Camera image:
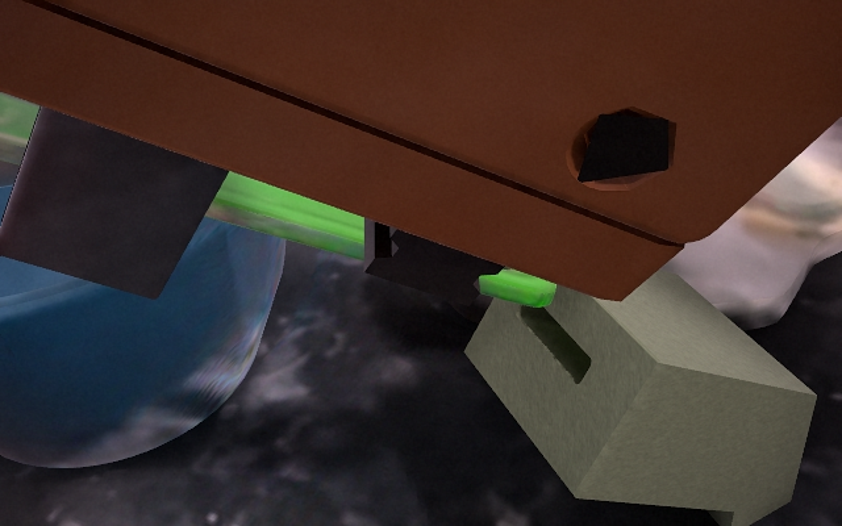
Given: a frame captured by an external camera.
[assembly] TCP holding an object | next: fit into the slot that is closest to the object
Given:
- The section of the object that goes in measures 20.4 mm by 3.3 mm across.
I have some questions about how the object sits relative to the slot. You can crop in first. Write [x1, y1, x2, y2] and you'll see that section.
[110, 0, 630, 520]
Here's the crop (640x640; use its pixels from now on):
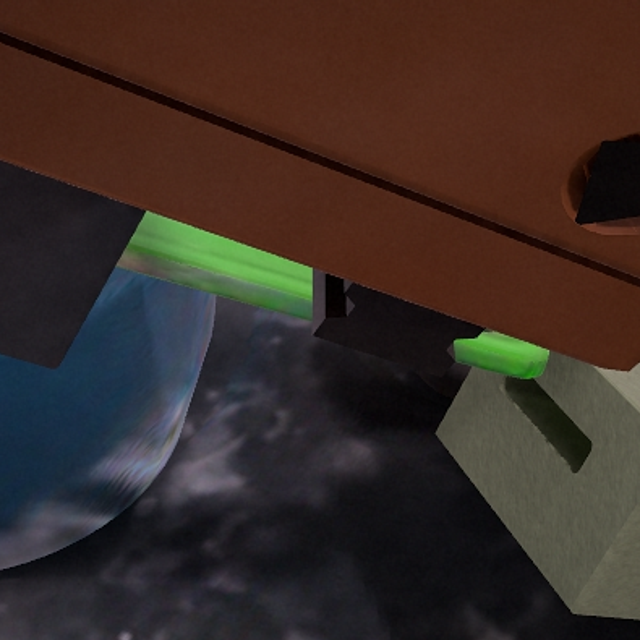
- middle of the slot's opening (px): [543, 414]
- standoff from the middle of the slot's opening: 2.8 mm
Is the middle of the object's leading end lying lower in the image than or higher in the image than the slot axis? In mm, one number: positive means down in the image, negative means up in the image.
-8.7
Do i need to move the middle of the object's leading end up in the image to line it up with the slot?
no
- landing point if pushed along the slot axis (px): [556, 355]
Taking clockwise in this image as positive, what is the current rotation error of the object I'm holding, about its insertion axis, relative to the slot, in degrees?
-3.3°
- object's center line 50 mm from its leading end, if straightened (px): [238, 275]
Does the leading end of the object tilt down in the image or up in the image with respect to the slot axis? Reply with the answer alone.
down
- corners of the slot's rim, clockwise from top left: [514, 357], [594, 445], [575, 476], [497, 386]
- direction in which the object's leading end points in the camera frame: [0.92, 0.26, 0.29]
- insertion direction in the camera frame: [0.80, 0.19, 0.57]
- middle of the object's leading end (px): [542, 351]
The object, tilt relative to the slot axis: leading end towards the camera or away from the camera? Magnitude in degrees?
towards, 17.6 deg
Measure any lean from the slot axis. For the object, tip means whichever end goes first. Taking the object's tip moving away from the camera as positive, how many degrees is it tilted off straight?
-17.6°
